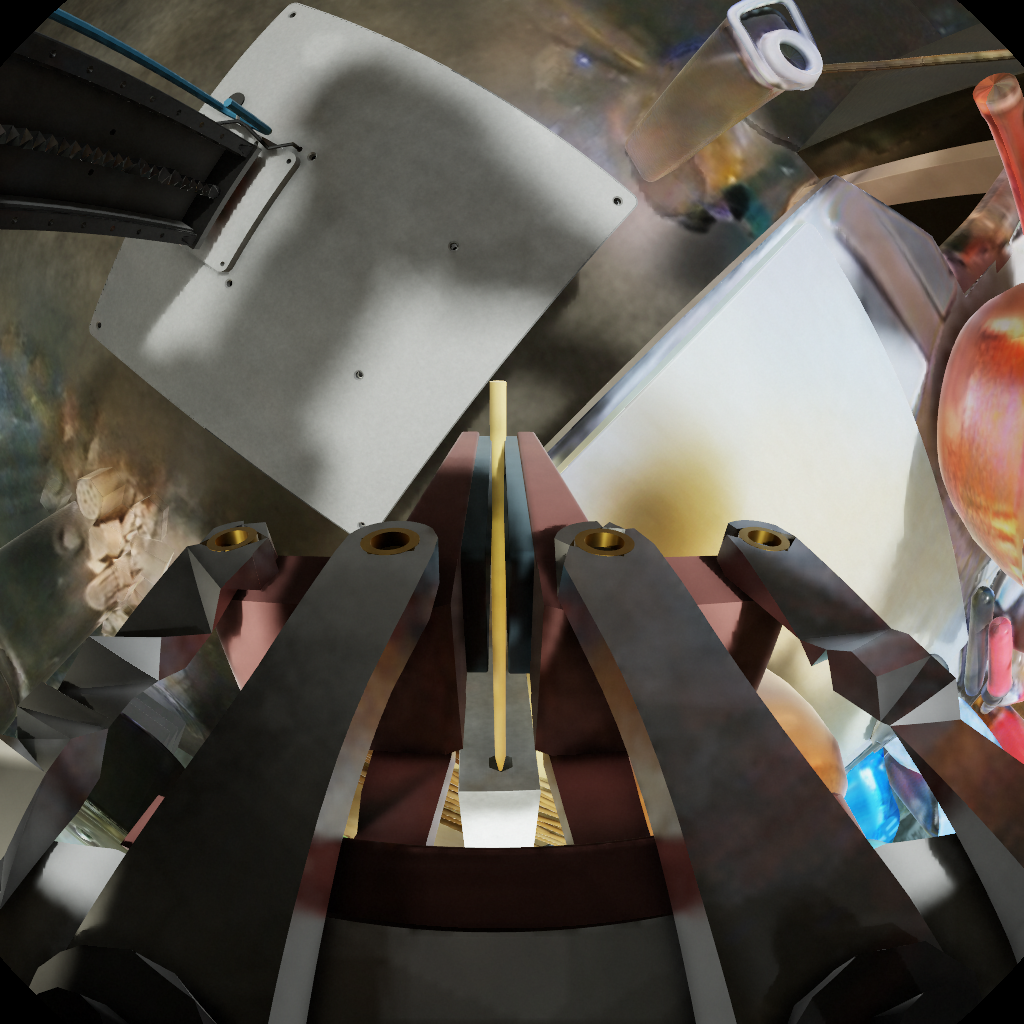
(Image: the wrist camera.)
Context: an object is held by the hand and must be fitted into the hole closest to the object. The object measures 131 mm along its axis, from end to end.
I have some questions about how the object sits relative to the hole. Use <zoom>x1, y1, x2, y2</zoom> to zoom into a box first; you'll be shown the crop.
<zoom>460, 710, 570, 820</zoom>
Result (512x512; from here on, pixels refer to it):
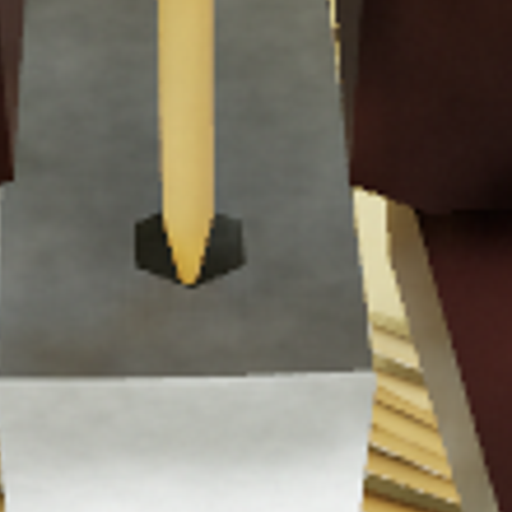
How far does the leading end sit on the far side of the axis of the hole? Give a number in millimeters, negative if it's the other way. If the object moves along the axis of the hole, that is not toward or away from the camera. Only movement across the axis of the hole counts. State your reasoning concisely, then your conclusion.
Leading end at x=188, y=276, hole at x=189, y=244
Gap along the axis ≈ 2.4 mm
Pushed straight in, it lands at x=188, y=293
Its miss has a component of 48.7 px toward the camera
Scale that way ≈ 9.78 px/mm
Offset = 48.7 / 9.78 = 5.0 mm
=> -5.0
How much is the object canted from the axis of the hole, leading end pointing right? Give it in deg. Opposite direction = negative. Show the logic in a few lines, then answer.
Leading end at x=188, y=276
20 mm back along its center line: x=186, y=117
If it were straight, that would be at x=190, y=119
The difference has a component of 3.4 px left
At about 14.02 px/mm, that's 3.4 / 14.02 = 0.2 mm
Its tail end leans asin(0.2 / 20) = 1° that way, so its leading end points right
=> 1
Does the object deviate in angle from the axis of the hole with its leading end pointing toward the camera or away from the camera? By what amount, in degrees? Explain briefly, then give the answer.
If it were straight, the object would be seen about 36° from end-on
It's seen about 36° from end-on
Its tail end leans 36 - 36 = 0°
=> 0°
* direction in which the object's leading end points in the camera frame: [-0.01, 0.92, 0.38]
